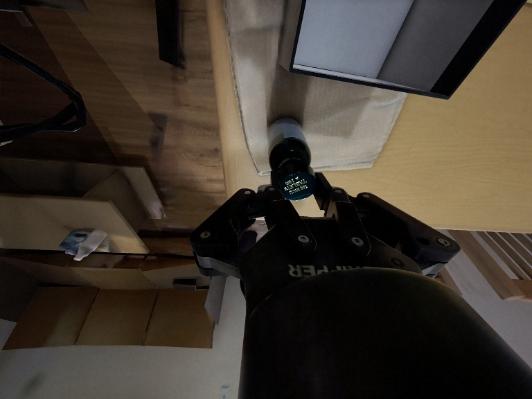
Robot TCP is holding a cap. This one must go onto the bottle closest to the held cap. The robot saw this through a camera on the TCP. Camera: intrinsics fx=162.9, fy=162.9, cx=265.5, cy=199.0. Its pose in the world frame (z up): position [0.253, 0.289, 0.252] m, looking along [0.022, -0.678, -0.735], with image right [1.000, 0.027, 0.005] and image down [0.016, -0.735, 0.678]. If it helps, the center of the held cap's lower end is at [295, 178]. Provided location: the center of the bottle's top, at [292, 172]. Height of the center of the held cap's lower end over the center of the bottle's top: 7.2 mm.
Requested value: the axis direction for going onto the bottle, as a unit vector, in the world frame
[0.00, 0.00, -1.00]
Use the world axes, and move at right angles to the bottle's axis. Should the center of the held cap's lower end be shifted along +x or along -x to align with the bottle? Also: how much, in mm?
3 mm -x
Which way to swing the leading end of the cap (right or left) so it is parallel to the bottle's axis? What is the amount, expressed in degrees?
3° left
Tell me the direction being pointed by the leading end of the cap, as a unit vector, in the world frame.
[0.03, 0.10, -0.99]
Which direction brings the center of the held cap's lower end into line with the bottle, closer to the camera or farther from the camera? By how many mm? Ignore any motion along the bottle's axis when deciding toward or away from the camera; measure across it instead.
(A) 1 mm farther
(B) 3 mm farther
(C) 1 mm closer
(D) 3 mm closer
D
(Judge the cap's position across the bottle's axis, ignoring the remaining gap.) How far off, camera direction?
3 mm too far from the camera.
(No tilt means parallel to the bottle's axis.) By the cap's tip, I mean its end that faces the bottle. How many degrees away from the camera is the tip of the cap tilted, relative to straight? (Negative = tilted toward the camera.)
-5°
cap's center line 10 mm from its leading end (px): [296, 185]
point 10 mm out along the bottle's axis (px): [293, 177]
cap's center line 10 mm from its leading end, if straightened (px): [296, 184]
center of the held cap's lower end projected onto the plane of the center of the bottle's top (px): [294, 174]
